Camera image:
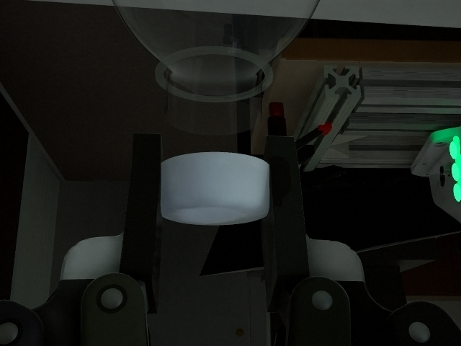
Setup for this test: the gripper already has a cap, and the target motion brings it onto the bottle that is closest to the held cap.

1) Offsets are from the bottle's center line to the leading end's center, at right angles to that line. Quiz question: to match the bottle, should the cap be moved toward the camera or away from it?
Toward it
